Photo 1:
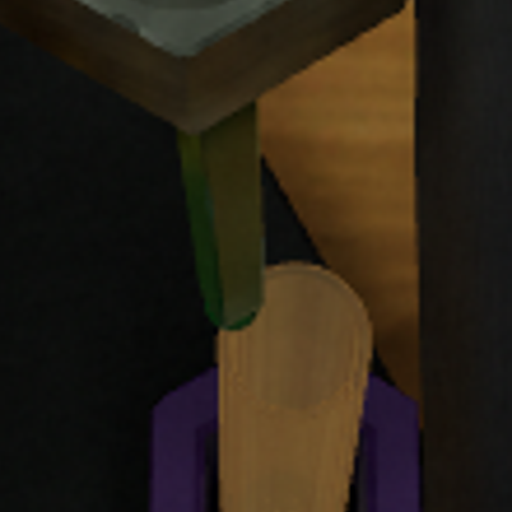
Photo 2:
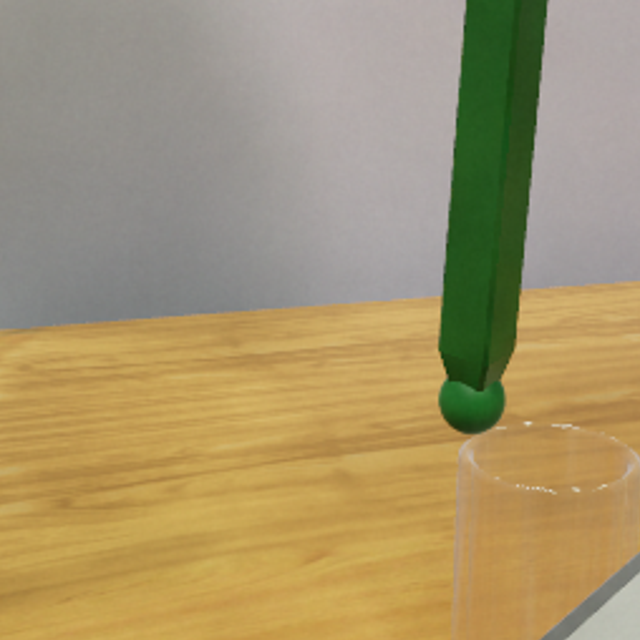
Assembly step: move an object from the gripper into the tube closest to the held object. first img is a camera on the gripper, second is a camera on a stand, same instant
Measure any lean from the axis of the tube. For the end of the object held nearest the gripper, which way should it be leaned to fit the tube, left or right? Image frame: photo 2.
left
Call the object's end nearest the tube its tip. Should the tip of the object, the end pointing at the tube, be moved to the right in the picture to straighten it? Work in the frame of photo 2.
Yes
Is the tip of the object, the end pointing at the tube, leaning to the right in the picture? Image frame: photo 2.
No
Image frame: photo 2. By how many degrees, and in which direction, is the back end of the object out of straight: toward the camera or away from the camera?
6°, toward the camera
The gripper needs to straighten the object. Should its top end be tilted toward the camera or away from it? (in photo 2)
away
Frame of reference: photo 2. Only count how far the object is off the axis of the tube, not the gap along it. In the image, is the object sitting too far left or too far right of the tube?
Left
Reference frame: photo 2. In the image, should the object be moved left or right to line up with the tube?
Right
